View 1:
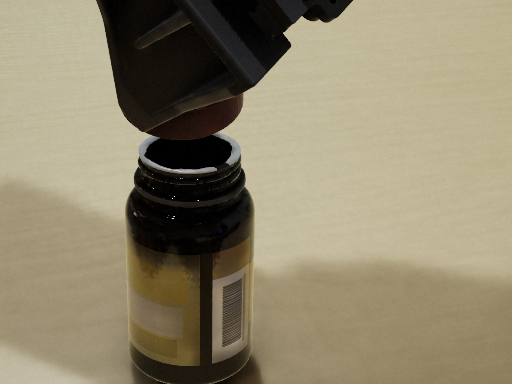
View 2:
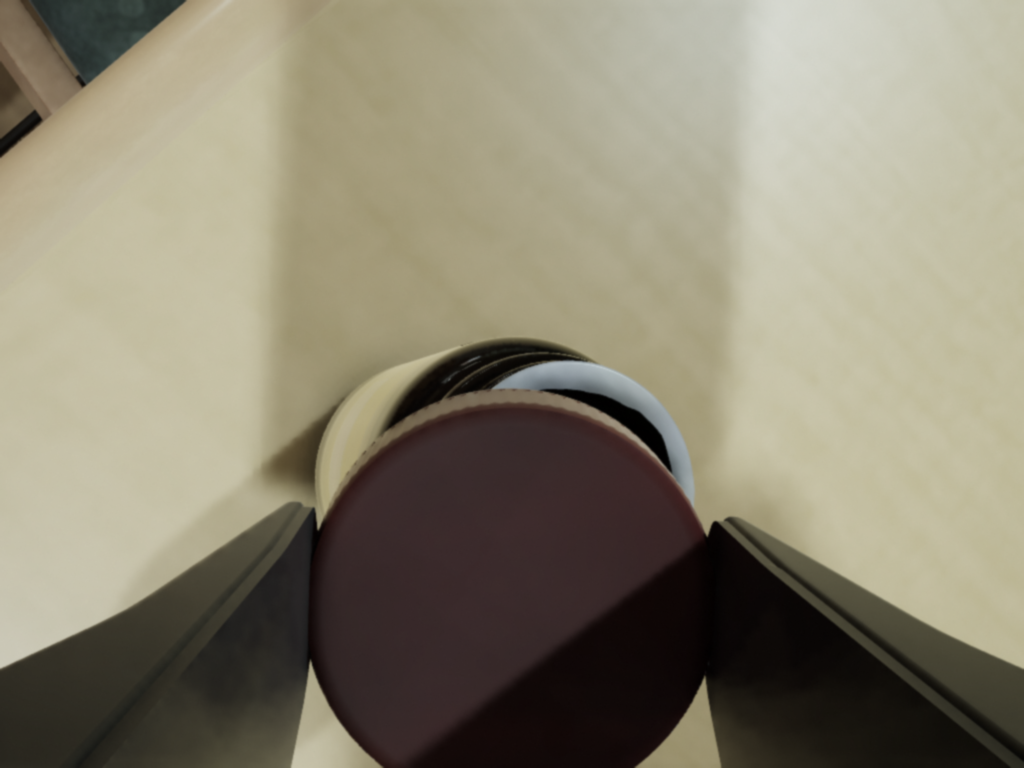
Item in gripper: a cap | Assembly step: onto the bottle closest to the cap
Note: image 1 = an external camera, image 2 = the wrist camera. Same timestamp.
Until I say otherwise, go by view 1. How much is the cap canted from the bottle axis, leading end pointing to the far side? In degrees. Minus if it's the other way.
16.7
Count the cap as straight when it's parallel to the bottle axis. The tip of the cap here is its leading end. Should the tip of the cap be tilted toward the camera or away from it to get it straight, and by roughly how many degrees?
Toward the camera, 16.7°
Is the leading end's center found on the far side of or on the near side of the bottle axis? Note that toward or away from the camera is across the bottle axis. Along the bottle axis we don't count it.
near side
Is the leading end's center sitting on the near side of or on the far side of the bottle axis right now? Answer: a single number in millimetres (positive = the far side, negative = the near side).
-18.6
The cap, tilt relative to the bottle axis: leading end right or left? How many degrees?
0.5° right
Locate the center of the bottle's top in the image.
(189, 149)
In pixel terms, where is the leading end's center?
(181, 98)
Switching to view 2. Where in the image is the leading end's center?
(508, 580)
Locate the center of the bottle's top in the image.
(572, 495)
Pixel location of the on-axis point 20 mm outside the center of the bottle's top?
(631, 503)
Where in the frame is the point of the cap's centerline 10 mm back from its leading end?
(512, 607)
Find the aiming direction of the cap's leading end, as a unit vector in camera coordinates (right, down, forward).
[-0.04, -0.09, 0.99]
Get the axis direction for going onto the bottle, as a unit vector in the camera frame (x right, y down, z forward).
[-0.29, 0.05, 0.95]
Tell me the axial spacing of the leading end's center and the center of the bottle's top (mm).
27.3
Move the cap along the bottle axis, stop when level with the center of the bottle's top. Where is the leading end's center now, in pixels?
(446, 554)
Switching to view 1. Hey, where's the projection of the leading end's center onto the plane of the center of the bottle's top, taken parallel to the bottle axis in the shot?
(182, 173)
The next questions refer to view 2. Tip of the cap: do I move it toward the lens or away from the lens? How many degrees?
Toward the lens, 12.2°
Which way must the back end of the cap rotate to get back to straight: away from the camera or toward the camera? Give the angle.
Away from the camera, 12.2°
